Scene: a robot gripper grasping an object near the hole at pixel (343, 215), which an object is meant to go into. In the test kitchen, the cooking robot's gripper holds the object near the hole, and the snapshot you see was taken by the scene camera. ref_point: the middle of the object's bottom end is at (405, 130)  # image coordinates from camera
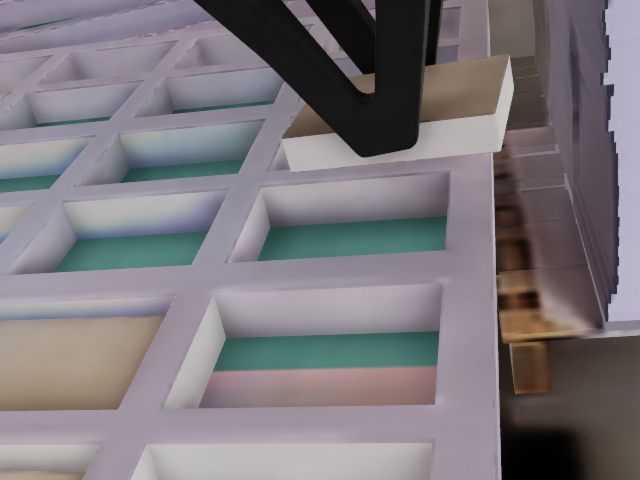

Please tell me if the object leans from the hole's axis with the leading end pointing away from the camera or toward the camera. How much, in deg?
Toward, 2°
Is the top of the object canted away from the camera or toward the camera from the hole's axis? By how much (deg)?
Away, 2°
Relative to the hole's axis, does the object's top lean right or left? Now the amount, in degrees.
Left, 4°
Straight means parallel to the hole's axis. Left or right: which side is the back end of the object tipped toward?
Left
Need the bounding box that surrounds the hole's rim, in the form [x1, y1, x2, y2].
[225, 172, 450, 262]
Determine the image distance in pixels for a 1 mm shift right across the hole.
3.7
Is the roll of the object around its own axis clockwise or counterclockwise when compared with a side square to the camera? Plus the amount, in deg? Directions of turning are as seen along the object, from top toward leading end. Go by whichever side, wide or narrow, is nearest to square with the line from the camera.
Clockwise, 16°
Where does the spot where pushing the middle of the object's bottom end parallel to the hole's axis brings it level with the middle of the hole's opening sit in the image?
(414, 201)
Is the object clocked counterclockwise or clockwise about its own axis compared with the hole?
Clockwise
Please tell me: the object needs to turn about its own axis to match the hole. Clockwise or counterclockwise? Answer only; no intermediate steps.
Counterclockwise
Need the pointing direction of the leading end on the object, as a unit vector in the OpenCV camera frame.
[0.24, 0.84, 0.48]
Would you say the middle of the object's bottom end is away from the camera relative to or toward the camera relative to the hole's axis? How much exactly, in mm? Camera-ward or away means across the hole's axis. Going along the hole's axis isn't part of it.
Away, 1.5 mm
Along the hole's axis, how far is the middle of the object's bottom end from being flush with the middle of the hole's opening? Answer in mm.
21.2 mm
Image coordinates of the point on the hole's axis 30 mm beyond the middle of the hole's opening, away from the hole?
(325, 113)
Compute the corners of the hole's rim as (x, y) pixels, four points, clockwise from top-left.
(260, 186), (450, 172), (445, 250), (225, 262)
